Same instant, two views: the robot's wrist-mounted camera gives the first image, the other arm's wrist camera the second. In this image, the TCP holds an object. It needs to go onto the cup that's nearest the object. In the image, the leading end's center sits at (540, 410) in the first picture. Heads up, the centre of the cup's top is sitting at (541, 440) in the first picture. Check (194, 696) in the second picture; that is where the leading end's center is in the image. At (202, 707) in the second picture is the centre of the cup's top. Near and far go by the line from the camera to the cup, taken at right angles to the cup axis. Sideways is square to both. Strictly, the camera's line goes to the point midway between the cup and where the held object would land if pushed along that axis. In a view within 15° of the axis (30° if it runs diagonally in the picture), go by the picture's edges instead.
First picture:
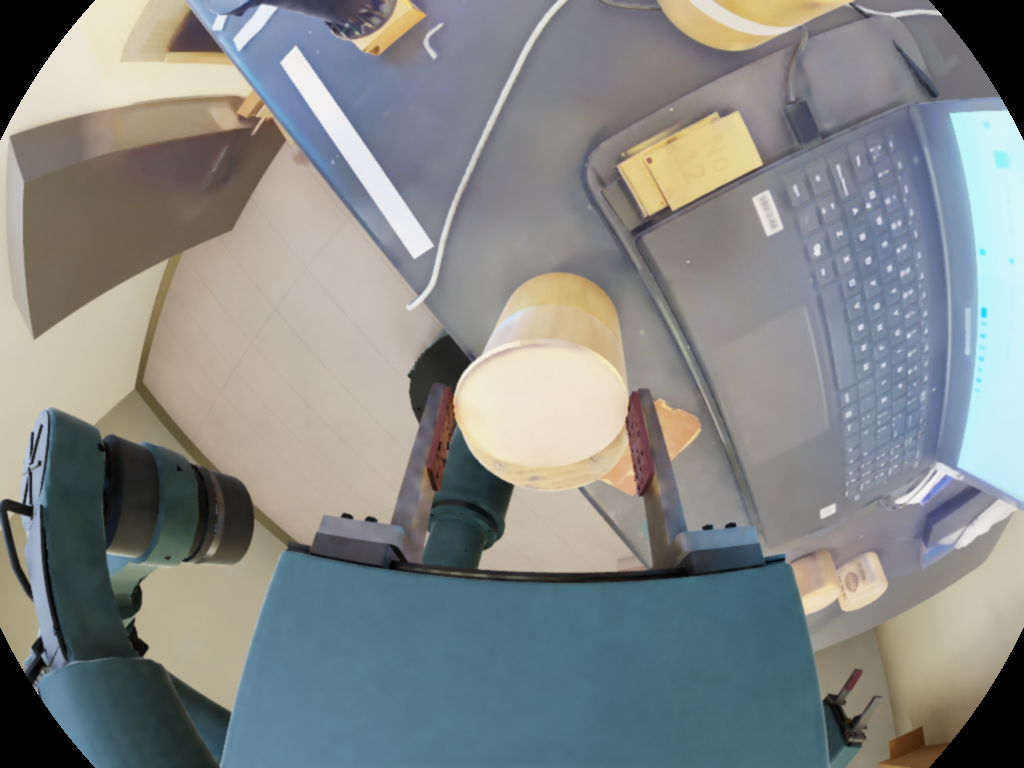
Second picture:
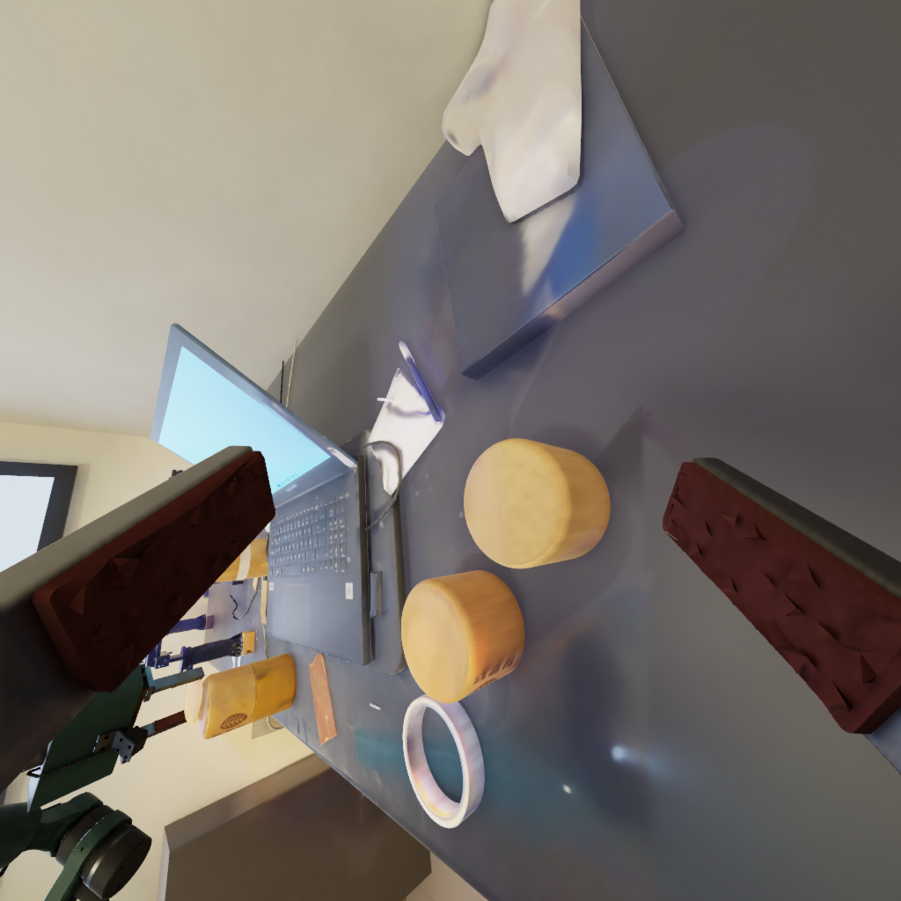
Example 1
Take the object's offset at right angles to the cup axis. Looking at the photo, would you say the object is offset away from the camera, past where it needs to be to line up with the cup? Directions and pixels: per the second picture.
Yes
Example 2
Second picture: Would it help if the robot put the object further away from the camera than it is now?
No
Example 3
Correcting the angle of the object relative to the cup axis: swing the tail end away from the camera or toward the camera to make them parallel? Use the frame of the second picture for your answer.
Away
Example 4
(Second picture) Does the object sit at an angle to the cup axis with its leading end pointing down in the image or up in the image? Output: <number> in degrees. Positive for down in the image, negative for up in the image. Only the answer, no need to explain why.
-1
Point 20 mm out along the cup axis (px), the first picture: (536, 471)
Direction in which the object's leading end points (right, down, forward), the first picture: [0.05, -0.65, 0.75]
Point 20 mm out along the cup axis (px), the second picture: (186, 713)
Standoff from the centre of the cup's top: 8.8 mm
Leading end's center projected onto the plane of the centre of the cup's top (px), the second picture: (201, 694)
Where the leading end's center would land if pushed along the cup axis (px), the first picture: (543, 397)
